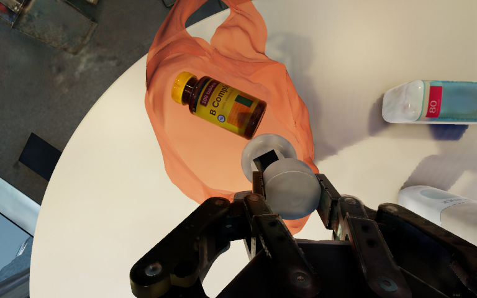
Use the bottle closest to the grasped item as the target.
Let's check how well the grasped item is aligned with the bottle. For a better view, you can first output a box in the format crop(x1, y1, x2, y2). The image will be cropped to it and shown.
crop(210, 120, 330, 240)
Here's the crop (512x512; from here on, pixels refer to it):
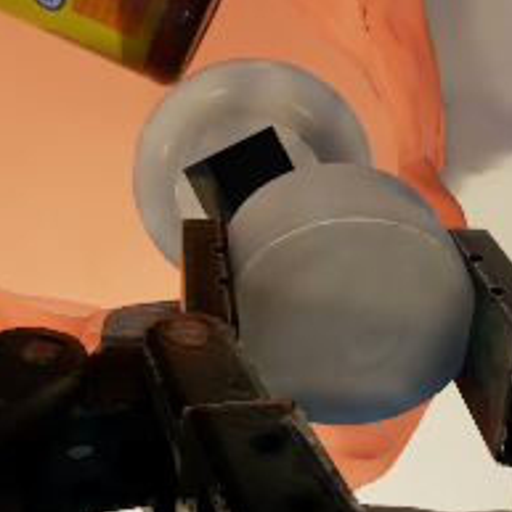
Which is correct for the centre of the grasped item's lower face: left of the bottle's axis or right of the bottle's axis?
right
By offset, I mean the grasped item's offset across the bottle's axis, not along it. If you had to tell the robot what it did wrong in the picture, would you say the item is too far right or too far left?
I'd say it's too far right.
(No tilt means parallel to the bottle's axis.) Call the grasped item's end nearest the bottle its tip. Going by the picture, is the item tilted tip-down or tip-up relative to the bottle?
tip-up
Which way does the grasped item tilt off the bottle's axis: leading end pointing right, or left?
left
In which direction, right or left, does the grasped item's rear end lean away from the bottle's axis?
right
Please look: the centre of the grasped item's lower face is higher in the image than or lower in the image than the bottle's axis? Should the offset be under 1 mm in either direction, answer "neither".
lower
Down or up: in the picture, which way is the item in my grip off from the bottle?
down
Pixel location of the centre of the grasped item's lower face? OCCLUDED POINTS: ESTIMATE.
(331, 261)
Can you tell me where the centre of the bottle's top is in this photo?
(249, 191)
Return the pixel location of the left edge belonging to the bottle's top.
(175, 190)
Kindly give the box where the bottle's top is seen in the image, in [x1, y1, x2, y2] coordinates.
[175, 118, 325, 264]
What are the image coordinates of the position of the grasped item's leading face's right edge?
(445, 259)
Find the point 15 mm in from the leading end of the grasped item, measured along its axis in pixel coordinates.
(344, 314)
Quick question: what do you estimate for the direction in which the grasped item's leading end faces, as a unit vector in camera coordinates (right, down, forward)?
[0.05, -0.43, 0.90]
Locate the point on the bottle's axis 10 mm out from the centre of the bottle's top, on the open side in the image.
(249, 198)
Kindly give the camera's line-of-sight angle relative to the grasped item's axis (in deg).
34°
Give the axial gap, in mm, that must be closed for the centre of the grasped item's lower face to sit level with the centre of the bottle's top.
Hard to tell from nearly end-on: probably 26 to 48 mm. A look from the side would help.
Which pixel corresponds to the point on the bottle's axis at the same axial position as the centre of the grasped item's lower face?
(248, 219)
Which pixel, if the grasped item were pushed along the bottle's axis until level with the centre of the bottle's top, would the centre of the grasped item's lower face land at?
(318, 225)
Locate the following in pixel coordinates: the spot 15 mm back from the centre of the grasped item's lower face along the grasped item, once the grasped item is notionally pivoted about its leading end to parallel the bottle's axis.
(338, 280)
